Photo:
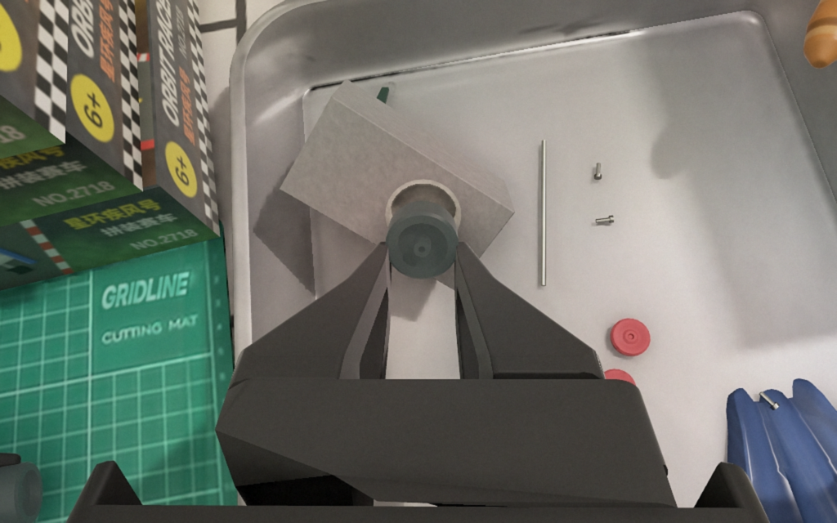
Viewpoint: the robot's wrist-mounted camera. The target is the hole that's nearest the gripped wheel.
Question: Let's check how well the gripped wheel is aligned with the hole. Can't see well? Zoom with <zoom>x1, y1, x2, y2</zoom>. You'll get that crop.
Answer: <zoom>350, 150, 480, 280</zoom>
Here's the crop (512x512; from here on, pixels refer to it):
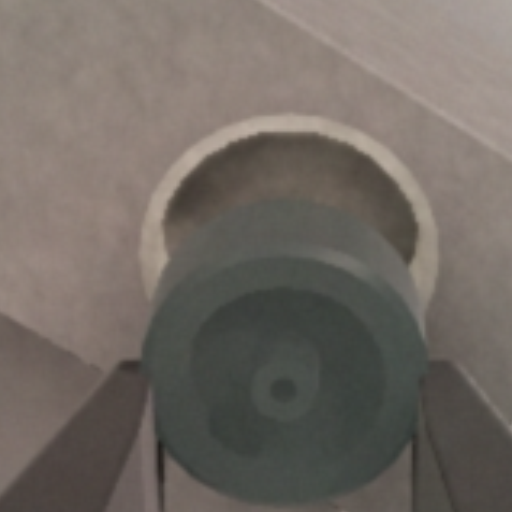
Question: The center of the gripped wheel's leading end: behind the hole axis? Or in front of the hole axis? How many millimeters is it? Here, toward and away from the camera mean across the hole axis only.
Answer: 0.0 mm
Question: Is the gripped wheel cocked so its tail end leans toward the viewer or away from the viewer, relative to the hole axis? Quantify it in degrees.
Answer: 2° toward
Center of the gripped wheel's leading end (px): (286, 326)
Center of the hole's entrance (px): (289, 257)
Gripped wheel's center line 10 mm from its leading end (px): (284, 377)
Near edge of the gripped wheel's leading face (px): (291, 195)
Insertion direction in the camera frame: [0.02, -0.44, 0.90]
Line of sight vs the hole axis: 22°
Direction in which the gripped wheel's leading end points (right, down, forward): [0.02, -0.42, 0.91]
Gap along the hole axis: 14.2 mm
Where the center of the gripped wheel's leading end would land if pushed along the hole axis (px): (289, 257)
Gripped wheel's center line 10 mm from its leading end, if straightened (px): (283, 380)
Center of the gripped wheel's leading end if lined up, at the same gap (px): (286, 326)
